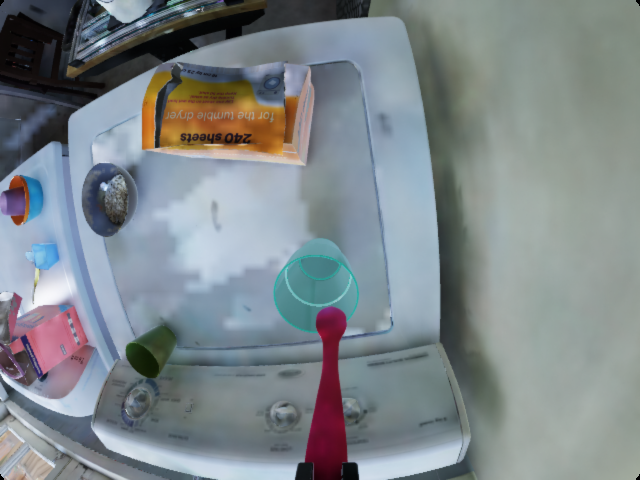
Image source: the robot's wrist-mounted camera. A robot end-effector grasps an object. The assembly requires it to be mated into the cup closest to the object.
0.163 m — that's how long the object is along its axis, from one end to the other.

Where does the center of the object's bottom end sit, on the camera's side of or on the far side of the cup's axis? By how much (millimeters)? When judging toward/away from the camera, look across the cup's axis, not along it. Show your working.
Leading end at (331, 307), cup at (315, 296)
Gap along the axis ≈ 32.8 mm
Pushed straight in, it lands at (331, 293)
Its miss has a component of 4.2 px towards the camera
Scale that way ≈ 0.92 px/mm
Offset = 4.2 / 0.92 = 4.6 mm
Final answer: camera's side, 4.6 mm

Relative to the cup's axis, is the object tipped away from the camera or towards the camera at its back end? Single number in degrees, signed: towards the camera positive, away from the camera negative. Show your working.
If it were straight, the object would be seen about 26° from end-on
It's seen about 33° from end-on
Its back end leans 33 - 26 = 7° away from the camera, so its leading end points towards the camera
Final answer: -7

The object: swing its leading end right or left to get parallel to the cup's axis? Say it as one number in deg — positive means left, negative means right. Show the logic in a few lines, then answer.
Leading end at (331, 307)
50 mm back along its center line: (330, 343)
If it were straight, that would be at (331, 337)
The difference has a component of 0.8 px left
At about 1.39 px/mm, that's 0.8 / 1.39 = 0.6 mm
Its back end leans asin(0.6 / 50) = 1° that way, so its leading end points right
Final answer: 1
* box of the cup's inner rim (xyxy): [275, 256, 357, 331]
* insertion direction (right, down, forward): [0.04, -0.20, 0.98]
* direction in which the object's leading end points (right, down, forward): [0.05, -0.32, 0.95]
